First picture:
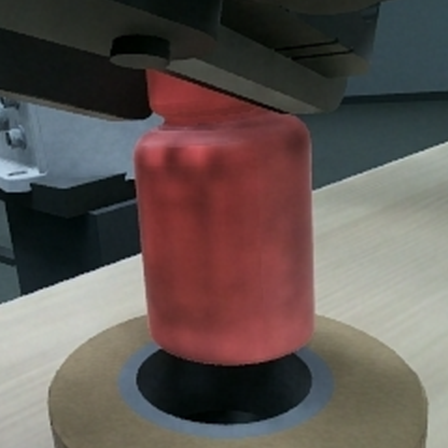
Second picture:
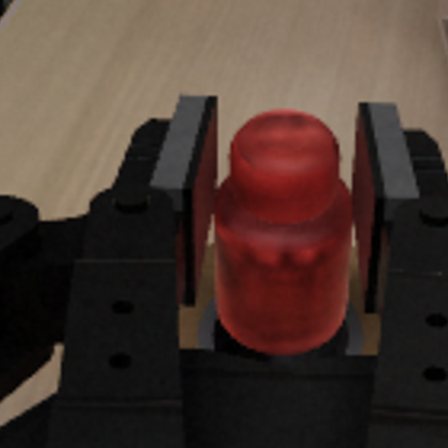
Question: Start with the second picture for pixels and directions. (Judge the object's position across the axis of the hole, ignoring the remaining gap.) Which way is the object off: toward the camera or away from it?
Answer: Away from the camera, 3.5 mm.
